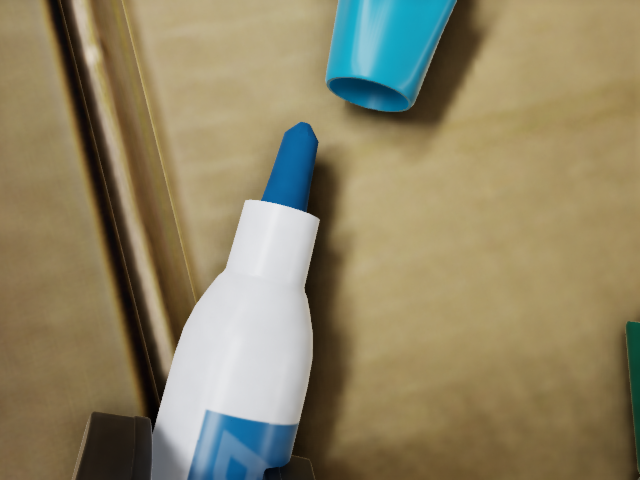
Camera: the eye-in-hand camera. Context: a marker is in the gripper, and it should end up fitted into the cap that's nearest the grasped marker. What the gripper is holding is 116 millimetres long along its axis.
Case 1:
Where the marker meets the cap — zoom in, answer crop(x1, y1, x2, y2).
crop(200, 0, 570, 370)
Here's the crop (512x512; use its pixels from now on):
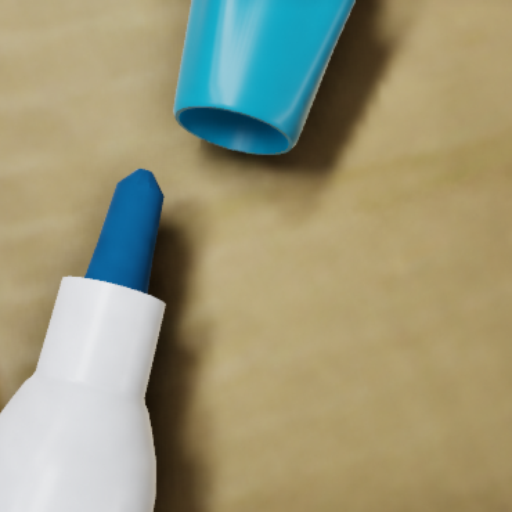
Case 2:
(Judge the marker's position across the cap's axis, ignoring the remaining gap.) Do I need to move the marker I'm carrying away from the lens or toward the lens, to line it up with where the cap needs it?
I need to move it away from the lens.
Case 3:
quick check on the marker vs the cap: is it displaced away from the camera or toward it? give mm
toward the camera, 1 mm
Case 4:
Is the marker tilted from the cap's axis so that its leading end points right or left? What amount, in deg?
left, 1°
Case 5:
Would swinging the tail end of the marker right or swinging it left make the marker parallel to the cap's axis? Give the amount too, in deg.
left, 1°
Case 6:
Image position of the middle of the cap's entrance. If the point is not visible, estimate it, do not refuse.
(233, 131)
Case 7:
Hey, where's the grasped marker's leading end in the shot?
(145, 171)
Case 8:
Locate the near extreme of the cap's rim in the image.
(240, 113)
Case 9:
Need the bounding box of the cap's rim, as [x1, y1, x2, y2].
[178, 107, 288, 153]
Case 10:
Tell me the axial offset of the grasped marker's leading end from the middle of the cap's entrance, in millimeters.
6 mm
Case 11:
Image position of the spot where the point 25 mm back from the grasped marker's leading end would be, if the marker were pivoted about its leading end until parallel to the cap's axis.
(73, 424)
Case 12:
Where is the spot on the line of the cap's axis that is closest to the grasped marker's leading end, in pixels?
(216, 193)
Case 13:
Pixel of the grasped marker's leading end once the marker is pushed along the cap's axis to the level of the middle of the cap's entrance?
(162, 109)
